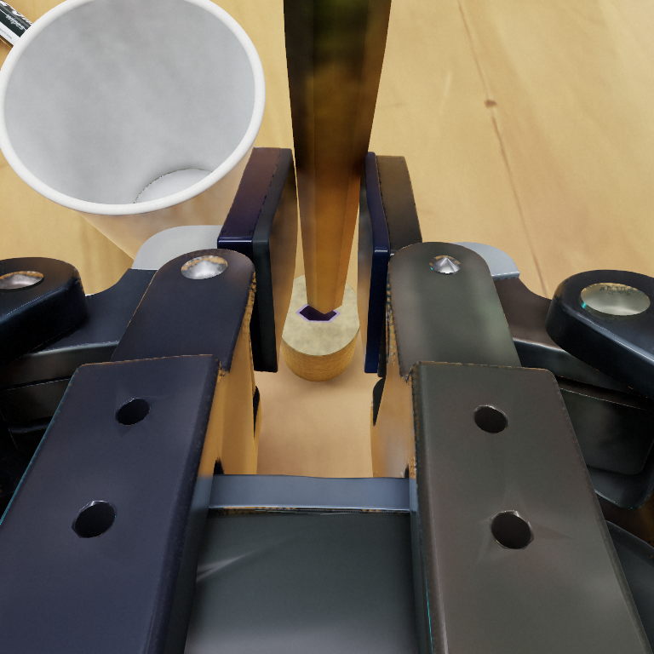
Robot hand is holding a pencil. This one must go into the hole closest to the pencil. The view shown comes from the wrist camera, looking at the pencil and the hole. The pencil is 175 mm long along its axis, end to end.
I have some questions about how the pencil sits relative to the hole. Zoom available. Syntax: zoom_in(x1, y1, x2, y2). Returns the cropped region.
zoom_in(280, 230, 400, 350)
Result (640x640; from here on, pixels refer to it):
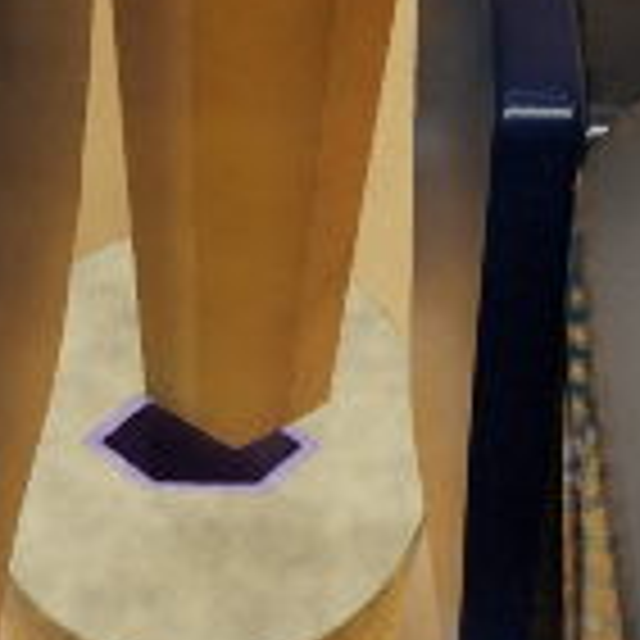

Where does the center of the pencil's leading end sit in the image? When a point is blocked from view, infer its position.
[235, 446]

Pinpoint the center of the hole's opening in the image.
[201, 444]

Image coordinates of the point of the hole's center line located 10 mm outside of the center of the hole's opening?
[202, 402]

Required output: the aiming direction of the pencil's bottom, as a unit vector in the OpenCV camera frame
[-0.01, 0.18, 0.98]

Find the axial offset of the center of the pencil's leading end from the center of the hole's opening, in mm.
10.1 mm

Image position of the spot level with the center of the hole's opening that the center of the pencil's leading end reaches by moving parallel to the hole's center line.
[233, 486]

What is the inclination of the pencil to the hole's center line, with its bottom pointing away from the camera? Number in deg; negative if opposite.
5.6

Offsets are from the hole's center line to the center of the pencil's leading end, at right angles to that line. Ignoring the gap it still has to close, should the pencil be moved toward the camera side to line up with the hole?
No

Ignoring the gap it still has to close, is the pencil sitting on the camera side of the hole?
Yes
